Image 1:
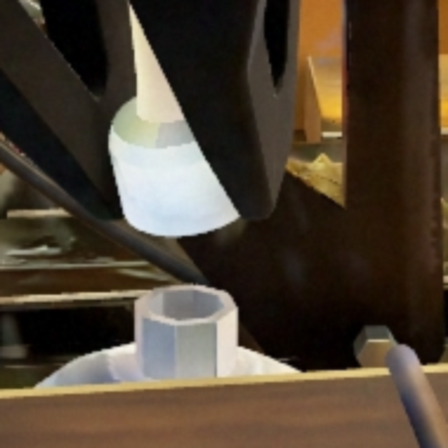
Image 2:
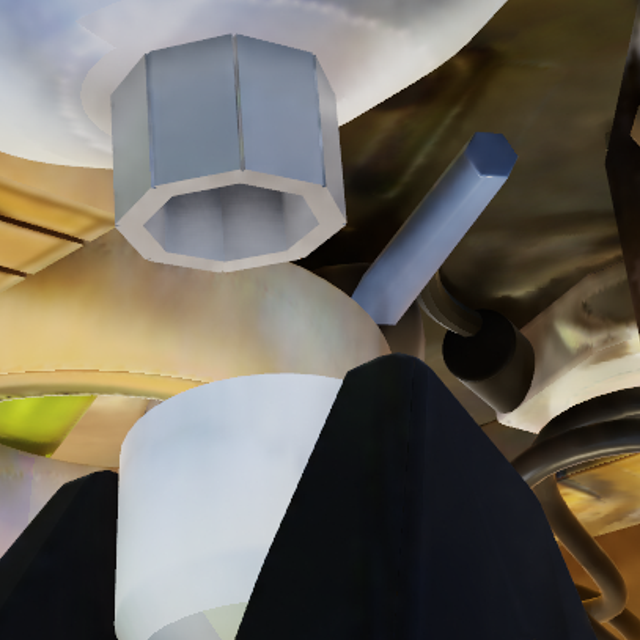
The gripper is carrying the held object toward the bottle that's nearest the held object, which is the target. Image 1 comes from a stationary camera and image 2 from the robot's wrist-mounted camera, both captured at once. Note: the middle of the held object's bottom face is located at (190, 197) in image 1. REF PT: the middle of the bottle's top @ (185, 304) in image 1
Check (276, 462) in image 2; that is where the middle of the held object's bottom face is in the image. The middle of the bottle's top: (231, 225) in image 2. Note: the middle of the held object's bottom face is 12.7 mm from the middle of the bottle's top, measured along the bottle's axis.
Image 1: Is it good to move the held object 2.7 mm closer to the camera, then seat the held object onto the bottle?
No. Swing the held object's back end 9.7° right and 11.1° farther from the camera, pivoting on its leading end. Then make that move, and push it straight on.
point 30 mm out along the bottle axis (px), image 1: (184, 65)
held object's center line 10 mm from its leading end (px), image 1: (175, 125)
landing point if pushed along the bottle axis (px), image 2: (262, 241)
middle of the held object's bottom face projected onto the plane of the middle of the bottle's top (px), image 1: (191, 295)
